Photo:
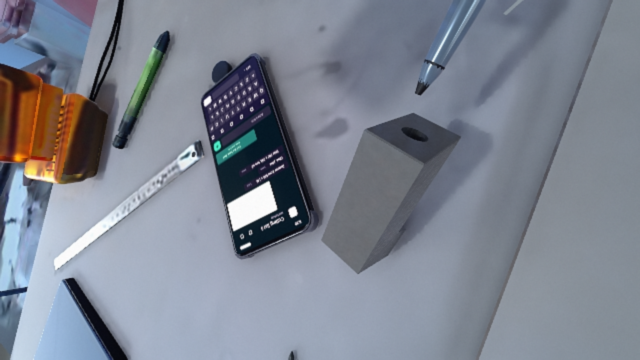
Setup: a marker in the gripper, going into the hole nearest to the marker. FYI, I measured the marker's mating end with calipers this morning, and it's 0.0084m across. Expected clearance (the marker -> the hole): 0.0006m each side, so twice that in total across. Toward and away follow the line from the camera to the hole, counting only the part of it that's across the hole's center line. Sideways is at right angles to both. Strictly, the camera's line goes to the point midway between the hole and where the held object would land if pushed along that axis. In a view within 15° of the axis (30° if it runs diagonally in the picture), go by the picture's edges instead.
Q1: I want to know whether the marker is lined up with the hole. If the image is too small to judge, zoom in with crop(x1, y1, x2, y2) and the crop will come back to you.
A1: crop(330, 10, 520, 200)
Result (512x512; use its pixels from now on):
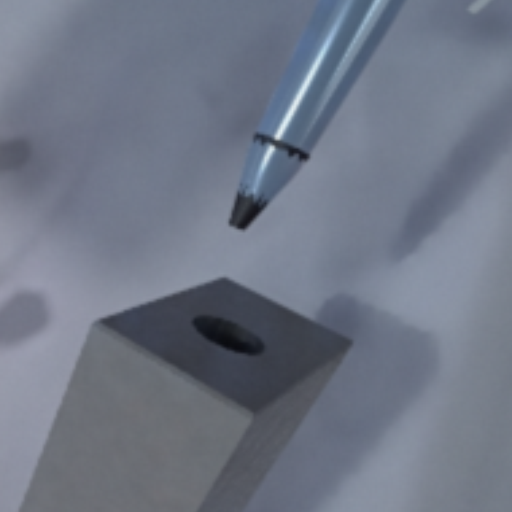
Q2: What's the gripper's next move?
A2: Tilt the marker's tail end 2.8 deg to the left and 11.0 deg toward the viewer, pivoting on its leading end. Shift the marker 5.2 mm to the right and 6.8 mm toward the viewer. Then guide it straight in.
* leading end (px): (236, 227)
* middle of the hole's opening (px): (228, 334)
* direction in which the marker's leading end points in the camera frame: [-0.36, 0.82, 0.45]
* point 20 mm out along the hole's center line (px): (312, 176)
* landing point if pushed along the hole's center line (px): (199, 303)
